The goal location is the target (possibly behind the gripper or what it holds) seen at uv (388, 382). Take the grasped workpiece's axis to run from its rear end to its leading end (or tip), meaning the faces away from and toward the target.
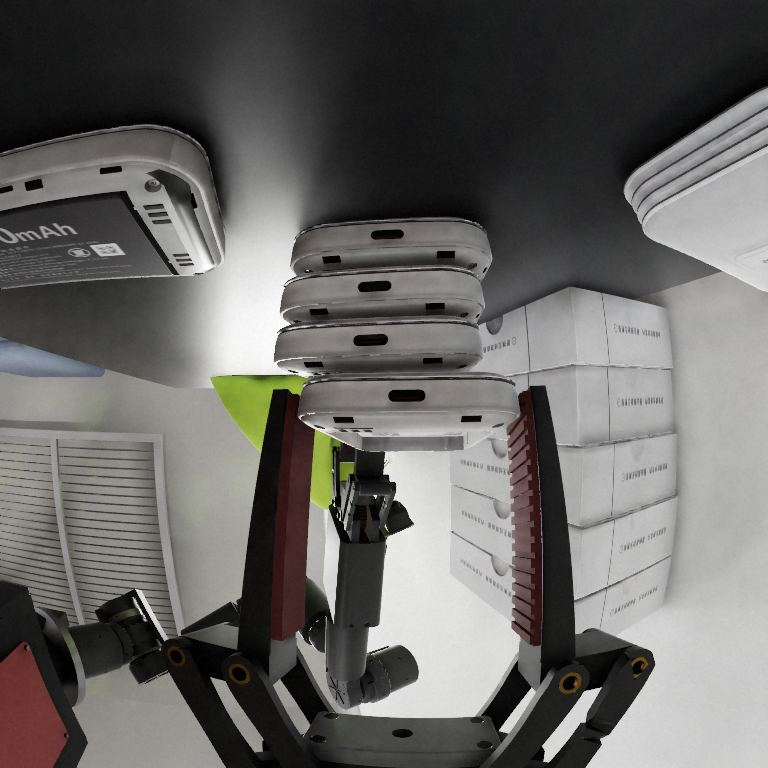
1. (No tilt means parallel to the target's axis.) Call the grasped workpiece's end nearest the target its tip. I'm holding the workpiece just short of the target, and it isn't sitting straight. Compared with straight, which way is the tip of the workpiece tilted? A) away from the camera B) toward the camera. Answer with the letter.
A
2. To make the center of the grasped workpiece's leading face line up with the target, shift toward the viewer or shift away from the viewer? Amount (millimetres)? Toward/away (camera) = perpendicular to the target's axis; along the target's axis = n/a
Can't tell exactly from this view: somewhere between 10.0 mm toward and 11.0 mm away. A closer look or another angle would help.
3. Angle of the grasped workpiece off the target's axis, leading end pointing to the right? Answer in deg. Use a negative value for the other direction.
+1
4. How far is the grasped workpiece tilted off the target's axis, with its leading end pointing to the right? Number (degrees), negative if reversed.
+1
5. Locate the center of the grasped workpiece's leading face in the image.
(411, 405)
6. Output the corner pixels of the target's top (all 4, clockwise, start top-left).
(273, 370), (479, 364), (449, 388), (344, 391)
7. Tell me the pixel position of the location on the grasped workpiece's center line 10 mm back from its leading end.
(411, 431)
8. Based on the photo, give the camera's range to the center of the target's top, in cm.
15.4 cm
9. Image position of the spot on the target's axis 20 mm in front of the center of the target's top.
(389, 432)
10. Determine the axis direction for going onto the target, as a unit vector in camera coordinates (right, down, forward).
[-0.02, -1.00, 0.08]
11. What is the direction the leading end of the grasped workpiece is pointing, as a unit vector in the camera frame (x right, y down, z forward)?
[0.01, -0.97, 0.24]
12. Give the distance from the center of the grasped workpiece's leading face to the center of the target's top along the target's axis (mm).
9.7
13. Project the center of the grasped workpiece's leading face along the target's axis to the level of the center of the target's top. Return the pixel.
(410, 381)
